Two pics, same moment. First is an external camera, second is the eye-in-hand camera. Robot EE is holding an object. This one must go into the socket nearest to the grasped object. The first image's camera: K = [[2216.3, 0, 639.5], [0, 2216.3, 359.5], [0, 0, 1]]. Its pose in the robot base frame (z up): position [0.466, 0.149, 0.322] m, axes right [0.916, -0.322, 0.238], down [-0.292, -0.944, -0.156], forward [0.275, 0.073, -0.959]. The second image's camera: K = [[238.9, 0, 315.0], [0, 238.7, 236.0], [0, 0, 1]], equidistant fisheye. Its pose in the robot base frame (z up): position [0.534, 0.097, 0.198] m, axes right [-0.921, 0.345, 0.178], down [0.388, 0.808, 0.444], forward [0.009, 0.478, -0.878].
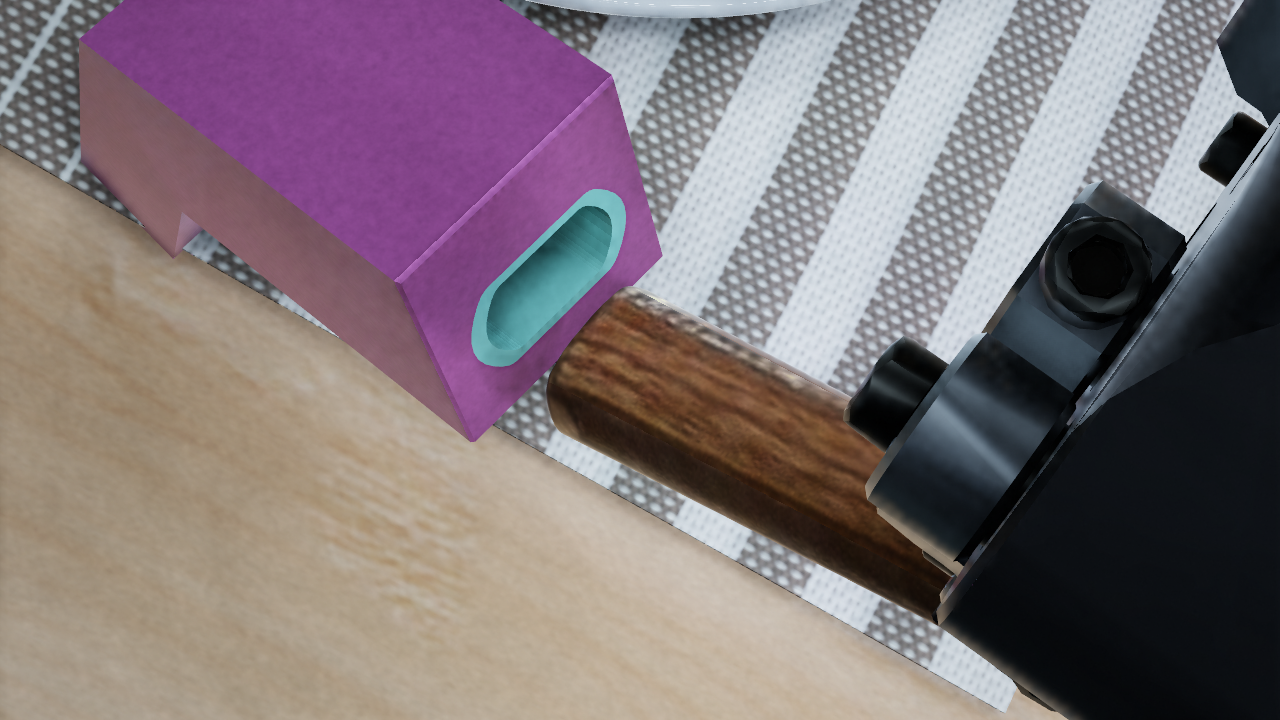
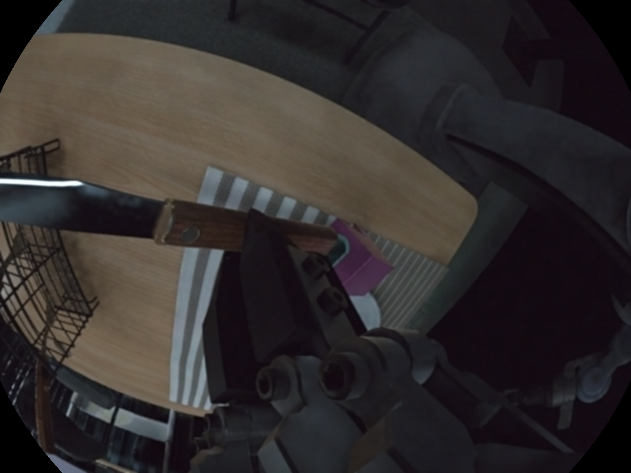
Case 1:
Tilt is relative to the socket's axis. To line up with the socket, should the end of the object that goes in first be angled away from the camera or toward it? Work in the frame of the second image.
toward
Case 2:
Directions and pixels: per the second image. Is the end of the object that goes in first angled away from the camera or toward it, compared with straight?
away
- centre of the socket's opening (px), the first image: (550, 278)
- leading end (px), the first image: (587, 352)
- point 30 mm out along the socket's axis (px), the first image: (740, 418)
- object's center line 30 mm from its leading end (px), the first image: (794, 460)
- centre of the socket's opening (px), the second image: (331, 252)
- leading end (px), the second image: (326, 242)
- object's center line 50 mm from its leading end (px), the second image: (269, 234)
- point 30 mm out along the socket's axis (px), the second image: (305, 241)
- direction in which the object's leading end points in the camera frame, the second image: [0.52, 0.08, 0.85]
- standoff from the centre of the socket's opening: 8.9 mm
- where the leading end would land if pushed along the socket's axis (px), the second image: (333, 245)
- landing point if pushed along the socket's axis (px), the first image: (534, 312)
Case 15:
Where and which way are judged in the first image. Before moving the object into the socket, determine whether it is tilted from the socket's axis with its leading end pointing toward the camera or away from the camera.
away
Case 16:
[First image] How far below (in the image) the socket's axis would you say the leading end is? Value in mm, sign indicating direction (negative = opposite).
4.3
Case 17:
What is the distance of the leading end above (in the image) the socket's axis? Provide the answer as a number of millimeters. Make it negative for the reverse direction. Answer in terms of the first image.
-4.3
